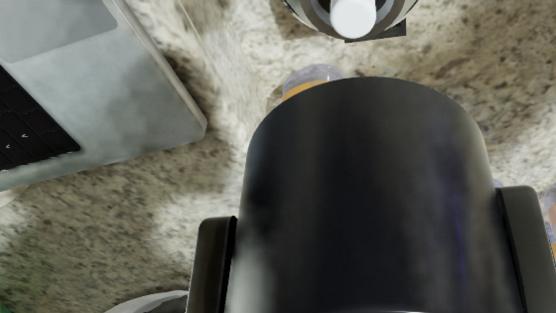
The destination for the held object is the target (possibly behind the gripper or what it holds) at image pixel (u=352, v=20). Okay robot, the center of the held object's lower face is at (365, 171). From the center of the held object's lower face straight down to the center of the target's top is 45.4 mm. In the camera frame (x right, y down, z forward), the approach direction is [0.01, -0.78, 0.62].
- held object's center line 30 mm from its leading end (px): (369, 293)
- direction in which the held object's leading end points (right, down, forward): [0.01, -0.80, 0.60]
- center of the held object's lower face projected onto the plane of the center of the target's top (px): (361, 49)
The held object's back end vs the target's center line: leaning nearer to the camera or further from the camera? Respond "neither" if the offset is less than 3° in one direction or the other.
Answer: neither
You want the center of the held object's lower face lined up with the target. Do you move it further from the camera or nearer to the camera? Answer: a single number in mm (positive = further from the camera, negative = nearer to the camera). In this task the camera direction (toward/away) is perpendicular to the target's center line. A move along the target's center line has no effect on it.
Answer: -8.8
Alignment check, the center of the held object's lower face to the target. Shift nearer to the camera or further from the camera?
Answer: nearer
